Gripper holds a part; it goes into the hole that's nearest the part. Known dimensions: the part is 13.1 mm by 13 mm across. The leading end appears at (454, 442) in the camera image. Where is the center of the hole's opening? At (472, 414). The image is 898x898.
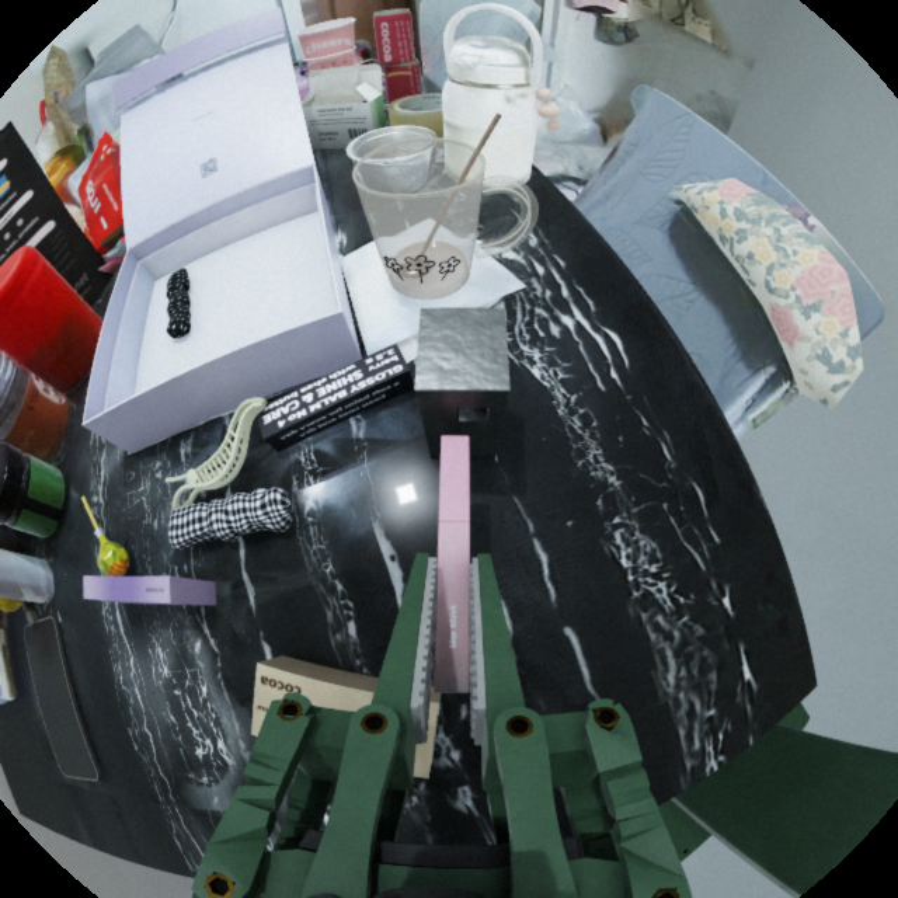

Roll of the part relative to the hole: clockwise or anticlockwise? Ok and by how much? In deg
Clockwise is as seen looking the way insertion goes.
Clockwise, 2 deg

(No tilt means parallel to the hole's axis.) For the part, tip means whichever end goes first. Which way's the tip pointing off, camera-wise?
Away from the camera.

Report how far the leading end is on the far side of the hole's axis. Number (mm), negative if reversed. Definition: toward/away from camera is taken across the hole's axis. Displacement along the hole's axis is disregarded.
4.6

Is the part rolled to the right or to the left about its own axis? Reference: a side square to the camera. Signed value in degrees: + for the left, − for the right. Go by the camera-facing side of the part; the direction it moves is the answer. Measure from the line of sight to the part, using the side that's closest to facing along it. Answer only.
0

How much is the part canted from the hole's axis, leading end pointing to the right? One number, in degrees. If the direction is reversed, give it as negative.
-1
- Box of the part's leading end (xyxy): [440, 434, 469, 449]
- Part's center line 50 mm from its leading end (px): (453, 543)
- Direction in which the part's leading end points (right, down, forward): [0.02, -0.85, 0.52]
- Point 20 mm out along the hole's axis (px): (472, 454)
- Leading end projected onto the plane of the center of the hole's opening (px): (455, 418)
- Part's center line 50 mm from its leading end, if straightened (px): (453, 547)
